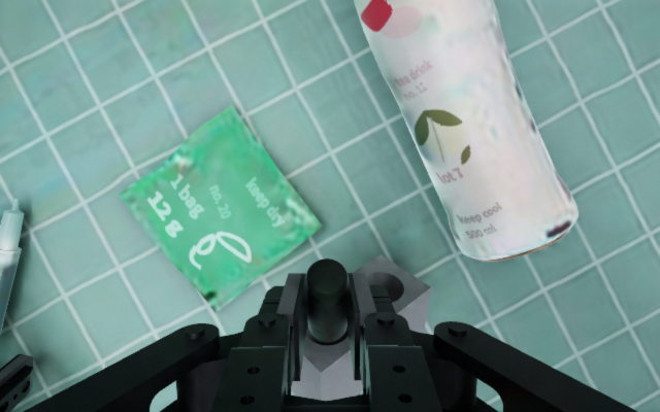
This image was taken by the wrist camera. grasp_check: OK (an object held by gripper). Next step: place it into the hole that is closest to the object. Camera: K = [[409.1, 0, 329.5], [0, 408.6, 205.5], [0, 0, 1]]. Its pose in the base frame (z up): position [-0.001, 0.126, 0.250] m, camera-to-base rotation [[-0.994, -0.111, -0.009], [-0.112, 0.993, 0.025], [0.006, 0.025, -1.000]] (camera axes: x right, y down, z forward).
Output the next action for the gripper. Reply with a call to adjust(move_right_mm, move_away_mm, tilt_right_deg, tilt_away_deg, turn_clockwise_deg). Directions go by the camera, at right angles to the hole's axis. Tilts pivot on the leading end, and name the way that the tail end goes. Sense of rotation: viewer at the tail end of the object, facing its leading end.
adjust(-0.1, 10.1, 0, 19, 0)
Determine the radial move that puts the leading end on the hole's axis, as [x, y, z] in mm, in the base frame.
[0.8, -5.3, -8.6]
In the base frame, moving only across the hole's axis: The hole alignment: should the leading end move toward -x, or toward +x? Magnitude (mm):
1 mm +x
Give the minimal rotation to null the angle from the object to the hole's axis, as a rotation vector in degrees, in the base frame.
[19, 2, 0]
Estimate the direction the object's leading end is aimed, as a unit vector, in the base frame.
[-0.08, 0.63, -0.78]
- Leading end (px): (327, 323)
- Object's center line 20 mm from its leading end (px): (327, 302)
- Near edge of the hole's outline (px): (327, 345)
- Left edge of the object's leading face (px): (308, 323)
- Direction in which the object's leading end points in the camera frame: [0.00, 0.61, 0.79]
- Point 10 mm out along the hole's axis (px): (327, 310)
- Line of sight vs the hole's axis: 40 deg
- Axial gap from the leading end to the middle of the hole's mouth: 13 mm
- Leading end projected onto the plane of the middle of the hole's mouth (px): (327, 343)
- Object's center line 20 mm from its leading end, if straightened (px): (327, 288)
